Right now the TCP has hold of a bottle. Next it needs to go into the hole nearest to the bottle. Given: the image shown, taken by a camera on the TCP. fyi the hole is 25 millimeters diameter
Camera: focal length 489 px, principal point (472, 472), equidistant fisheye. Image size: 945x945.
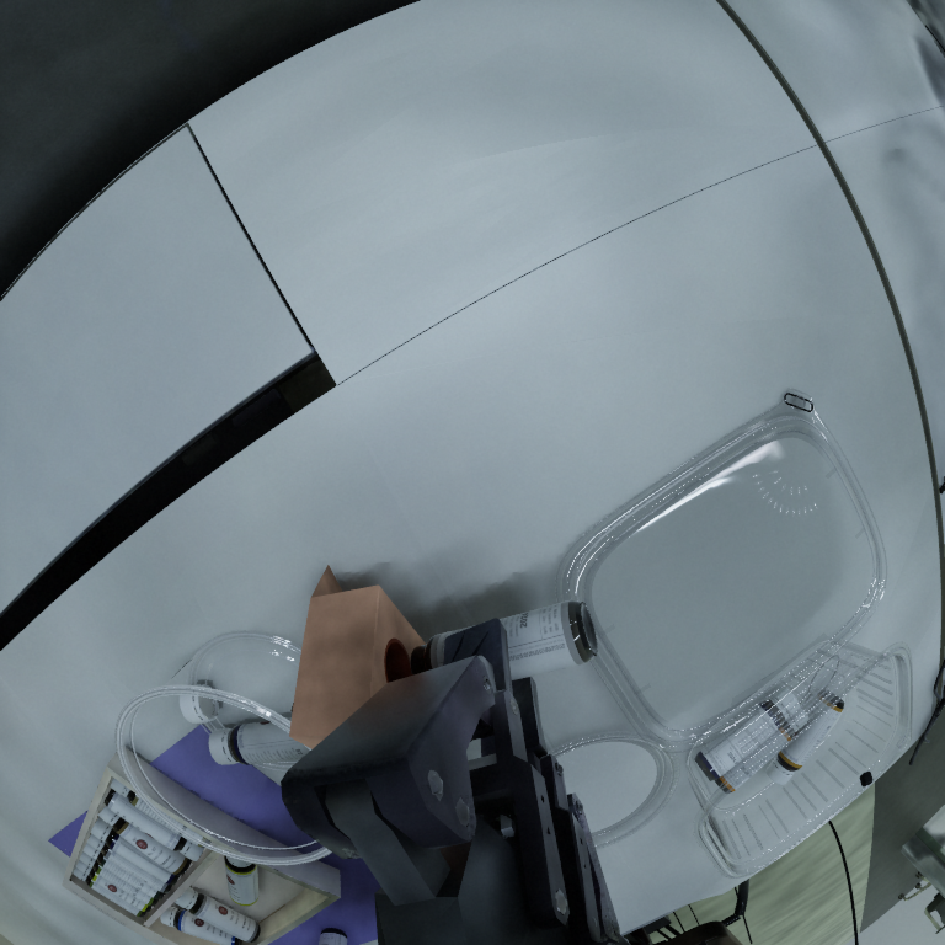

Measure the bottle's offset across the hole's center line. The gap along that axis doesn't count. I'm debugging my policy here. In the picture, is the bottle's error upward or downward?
Upward
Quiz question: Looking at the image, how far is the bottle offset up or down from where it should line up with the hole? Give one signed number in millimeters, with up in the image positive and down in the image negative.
+0.9 mm
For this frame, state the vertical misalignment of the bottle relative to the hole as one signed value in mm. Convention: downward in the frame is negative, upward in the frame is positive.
+0.9 mm
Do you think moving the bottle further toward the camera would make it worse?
No
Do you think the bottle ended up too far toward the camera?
No
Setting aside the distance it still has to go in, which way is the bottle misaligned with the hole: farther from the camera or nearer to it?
Farther
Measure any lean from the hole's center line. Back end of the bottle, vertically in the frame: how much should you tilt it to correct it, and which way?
2°, down
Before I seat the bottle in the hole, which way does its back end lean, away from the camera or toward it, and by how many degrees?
Toward the camera, by 11 degrees.
